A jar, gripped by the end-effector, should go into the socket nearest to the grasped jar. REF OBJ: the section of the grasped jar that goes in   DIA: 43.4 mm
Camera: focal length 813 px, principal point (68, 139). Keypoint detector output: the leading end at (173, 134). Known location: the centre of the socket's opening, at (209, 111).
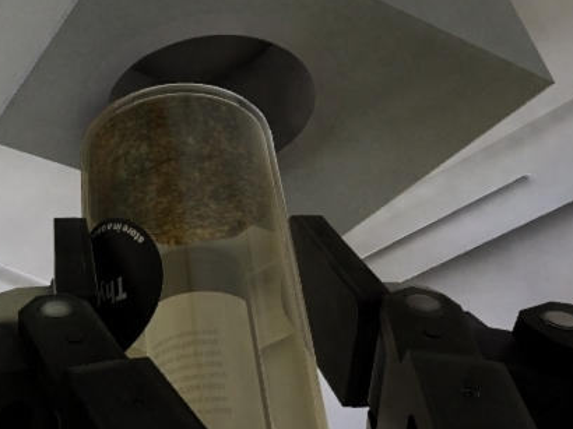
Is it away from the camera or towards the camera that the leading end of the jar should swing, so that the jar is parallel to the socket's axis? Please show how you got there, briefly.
If it were straight, the jar would be seen about 50° from end-on
It's seen about 54° from end-on
Its tail end leans 54 - 50 = 4° away from the camera, so its leading end points towards the camera
=> Away
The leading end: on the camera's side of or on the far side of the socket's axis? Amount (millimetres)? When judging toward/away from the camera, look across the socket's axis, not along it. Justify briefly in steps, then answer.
Leading end at (173, 134), socket at (209, 111)
Gap along the axis ≈ 1.5 mm
Pushed straight in, it lands at (172, 129)
Its miss has a component of 12.7 px away from the camera
Scale that way ≈ 2.87 px/mm
Offset = 12.7 / 2.87 = 4.4 mm
=> 4.4 mm to the far side
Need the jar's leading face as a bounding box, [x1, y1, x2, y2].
[87, 78, 261, 181]
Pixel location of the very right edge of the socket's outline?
(315, 96)
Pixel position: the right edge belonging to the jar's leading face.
(261, 123)
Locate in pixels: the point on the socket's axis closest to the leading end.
(210, 116)
